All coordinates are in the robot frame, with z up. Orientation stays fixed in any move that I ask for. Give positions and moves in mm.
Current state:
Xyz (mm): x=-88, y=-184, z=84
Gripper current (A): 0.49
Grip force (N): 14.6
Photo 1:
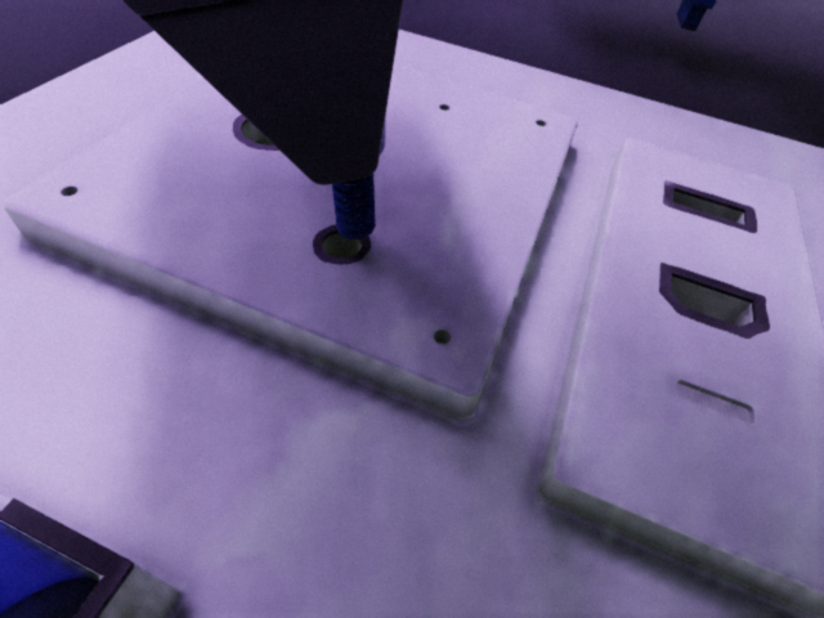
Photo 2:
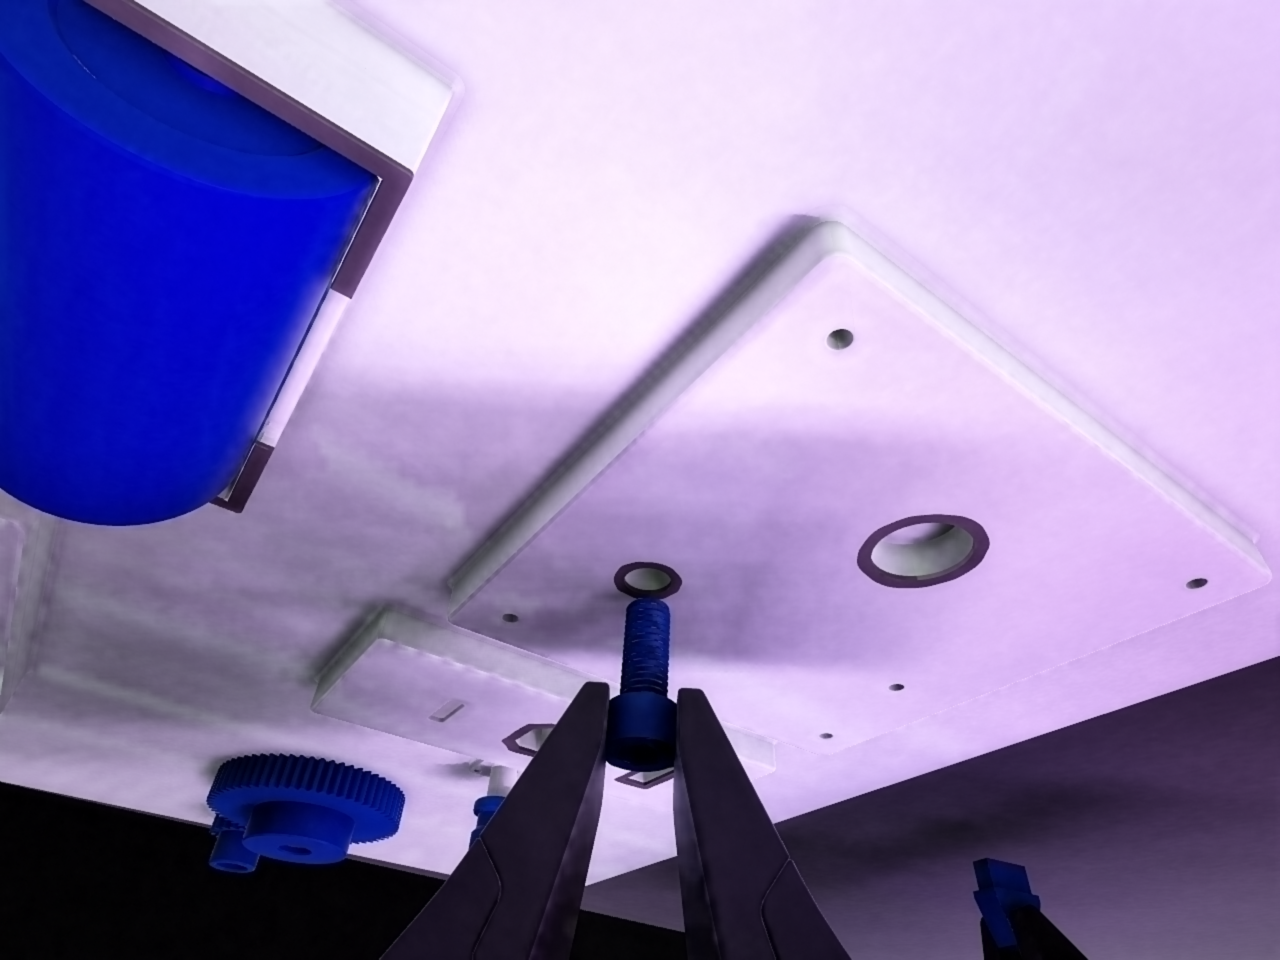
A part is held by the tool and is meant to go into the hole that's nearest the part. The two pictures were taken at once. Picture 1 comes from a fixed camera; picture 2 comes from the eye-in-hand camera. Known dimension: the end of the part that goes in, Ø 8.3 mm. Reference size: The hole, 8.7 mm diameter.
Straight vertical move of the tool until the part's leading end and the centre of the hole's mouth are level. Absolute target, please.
x=-88, y=-184, z=80
